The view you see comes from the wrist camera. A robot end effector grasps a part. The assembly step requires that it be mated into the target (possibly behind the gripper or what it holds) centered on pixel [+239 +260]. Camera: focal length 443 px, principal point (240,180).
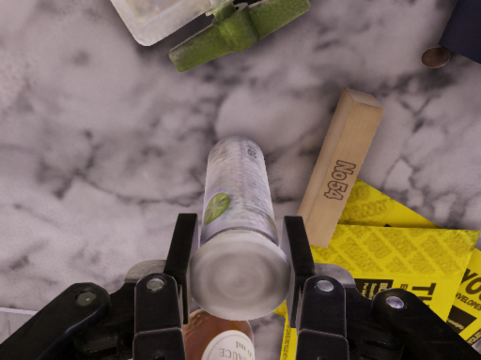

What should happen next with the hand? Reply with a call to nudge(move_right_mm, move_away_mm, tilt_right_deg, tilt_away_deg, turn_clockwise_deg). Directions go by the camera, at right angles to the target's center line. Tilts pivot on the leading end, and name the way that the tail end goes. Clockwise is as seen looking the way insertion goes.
nudge(0.2, 1.5, 1, 2, 0)
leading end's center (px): (239,262)
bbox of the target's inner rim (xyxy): [200, 228, 278, 290]
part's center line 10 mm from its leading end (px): (239,280)
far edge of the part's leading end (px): (240,292)
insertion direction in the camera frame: [-0.02, -0.47, 0.88]
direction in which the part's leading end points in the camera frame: [0.00, -0.45, 0.89]
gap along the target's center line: 2.7 mm
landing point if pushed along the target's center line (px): (239,257)
